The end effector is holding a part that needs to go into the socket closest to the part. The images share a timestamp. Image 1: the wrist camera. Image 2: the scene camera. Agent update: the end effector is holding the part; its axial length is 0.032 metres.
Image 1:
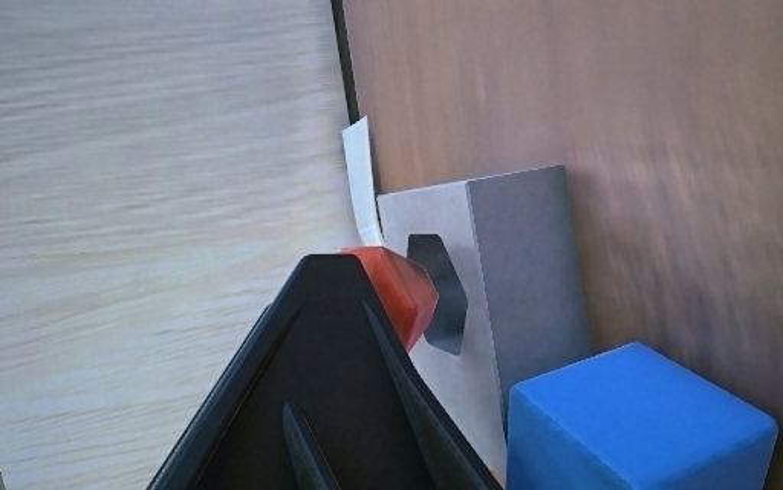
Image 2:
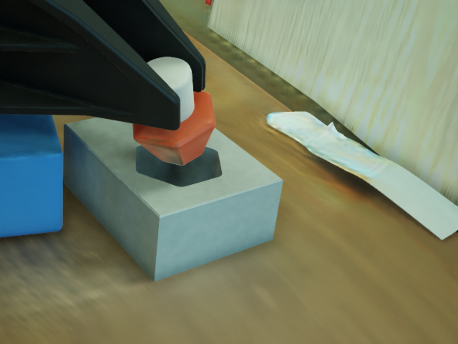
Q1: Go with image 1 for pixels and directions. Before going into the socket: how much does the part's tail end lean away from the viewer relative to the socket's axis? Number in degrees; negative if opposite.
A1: -21
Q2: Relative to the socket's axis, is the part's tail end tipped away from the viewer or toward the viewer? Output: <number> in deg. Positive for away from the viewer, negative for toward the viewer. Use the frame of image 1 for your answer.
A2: -21
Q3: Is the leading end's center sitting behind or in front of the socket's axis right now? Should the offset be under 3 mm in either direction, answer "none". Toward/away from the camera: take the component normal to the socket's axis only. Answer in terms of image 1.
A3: none
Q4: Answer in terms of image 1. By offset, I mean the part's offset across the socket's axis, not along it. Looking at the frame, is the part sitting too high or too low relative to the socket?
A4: Too high
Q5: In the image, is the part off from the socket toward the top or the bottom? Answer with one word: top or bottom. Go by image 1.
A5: top
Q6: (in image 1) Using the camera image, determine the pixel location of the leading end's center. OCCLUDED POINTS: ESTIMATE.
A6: [414, 294]
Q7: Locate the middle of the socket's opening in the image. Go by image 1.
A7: [433, 292]
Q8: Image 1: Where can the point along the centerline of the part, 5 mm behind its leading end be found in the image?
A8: [399, 298]
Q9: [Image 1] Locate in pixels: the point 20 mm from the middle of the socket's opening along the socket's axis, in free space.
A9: [354, 313]
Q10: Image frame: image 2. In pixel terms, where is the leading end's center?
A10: [181, 149]
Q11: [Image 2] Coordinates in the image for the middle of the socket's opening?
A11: [178, 161]
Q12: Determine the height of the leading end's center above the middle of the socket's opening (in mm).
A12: 4.6
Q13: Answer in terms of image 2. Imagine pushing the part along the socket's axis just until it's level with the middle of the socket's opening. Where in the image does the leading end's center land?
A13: [180, 161]
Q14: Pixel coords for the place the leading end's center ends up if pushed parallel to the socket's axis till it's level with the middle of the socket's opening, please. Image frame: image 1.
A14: [431, 290]
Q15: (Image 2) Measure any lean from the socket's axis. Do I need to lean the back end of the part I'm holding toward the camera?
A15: No.
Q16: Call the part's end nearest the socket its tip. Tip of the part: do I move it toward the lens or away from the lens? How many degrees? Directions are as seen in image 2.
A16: Toward the lens, 16°
